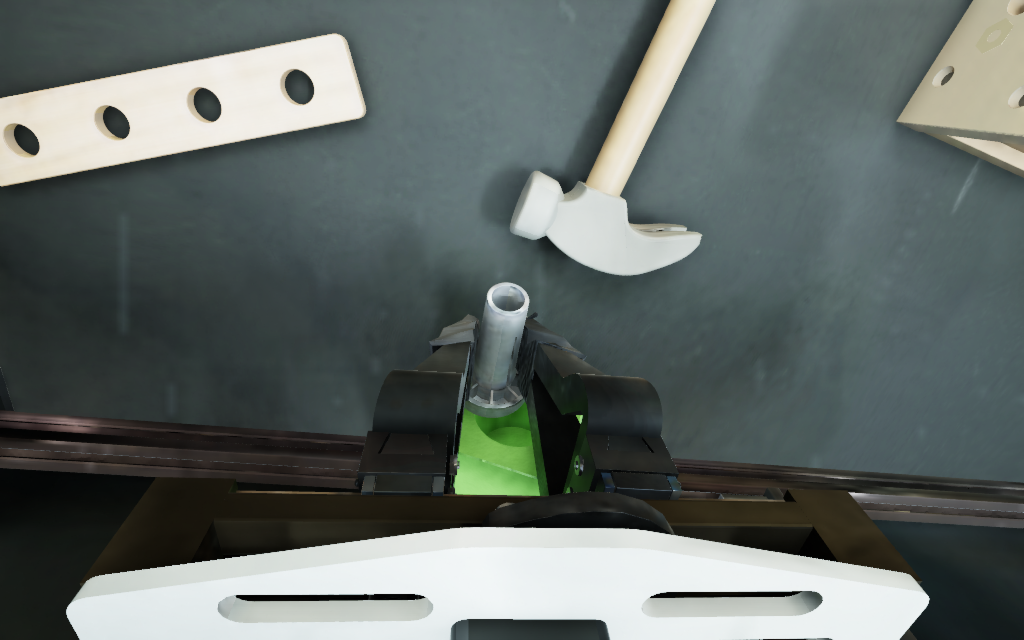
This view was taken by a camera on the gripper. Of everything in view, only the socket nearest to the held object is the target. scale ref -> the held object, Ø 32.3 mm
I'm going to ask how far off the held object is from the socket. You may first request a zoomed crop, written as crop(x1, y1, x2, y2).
crop(370, 160, 710, 500)
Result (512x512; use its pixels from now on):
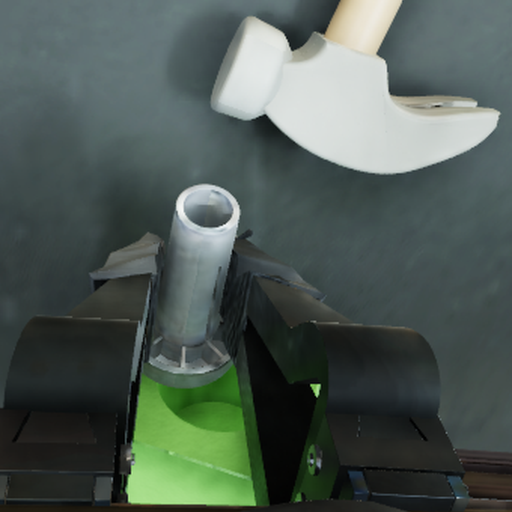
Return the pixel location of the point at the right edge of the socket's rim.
(286, 381)
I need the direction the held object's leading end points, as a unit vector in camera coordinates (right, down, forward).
[-0.14, 0.60, 0.79]
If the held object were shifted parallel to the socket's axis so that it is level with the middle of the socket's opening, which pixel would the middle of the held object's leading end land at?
(181, 345)
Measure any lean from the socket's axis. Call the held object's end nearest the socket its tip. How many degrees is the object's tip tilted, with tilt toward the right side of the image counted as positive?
-5°
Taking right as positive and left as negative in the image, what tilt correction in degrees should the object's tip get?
5°
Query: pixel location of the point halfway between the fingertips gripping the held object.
(188, 251)
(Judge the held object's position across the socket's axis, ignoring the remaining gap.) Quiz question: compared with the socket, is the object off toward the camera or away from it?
Away from it
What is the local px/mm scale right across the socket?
3.8
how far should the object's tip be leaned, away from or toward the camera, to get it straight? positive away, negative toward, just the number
-12°
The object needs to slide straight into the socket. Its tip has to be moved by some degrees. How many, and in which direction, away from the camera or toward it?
12 degrees, toward the camera.
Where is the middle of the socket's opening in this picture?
(221, 376)
